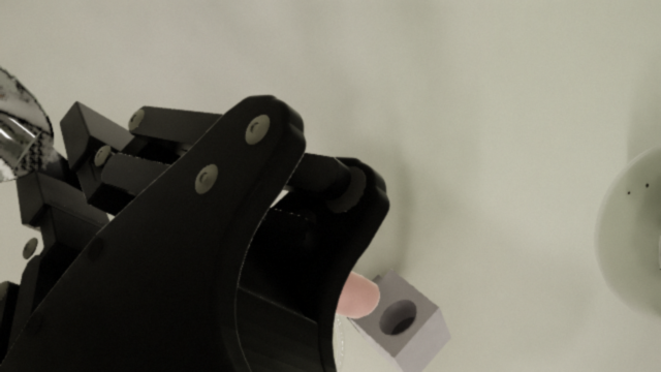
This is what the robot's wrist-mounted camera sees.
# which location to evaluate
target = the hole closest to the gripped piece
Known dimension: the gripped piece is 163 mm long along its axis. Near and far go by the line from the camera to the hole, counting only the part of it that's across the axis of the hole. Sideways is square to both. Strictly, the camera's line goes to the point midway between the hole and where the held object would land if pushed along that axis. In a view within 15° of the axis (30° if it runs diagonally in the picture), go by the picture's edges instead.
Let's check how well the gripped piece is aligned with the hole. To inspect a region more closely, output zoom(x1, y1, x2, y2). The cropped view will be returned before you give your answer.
zoom(320, 222, 470, 372)
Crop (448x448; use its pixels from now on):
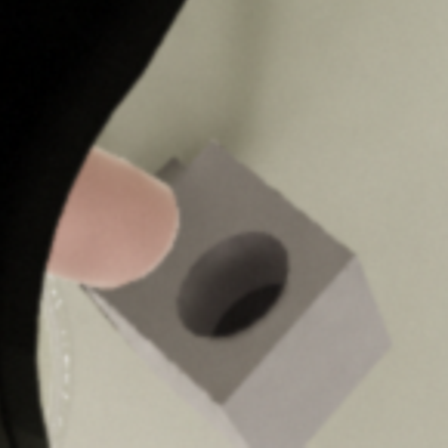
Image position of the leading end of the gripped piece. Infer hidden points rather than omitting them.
(152, 244)
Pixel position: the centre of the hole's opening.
(233, 284)
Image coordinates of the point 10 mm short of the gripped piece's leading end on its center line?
(105, 224)
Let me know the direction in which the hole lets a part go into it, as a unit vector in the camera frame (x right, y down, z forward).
[0.26, 0.48, 0.84]
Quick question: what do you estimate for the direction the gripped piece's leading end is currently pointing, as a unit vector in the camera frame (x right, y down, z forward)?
[0.57, 0.36, 0.74]
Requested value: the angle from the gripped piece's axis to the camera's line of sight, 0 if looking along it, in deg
34.7°
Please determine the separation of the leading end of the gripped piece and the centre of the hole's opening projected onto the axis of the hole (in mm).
35.4 mm
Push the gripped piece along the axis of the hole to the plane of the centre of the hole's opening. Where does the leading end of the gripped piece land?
(210, 333)
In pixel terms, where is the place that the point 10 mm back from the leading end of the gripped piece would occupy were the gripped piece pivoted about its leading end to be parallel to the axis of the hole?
(133, 214)
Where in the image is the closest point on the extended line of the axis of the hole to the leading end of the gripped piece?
(178, 189)
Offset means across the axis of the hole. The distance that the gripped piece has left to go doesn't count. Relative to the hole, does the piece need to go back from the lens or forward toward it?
Back from the lens, 4.1 mm.
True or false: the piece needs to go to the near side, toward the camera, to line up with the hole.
False
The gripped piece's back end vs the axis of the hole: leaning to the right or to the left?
left
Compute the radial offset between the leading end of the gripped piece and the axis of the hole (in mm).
7.1 mm
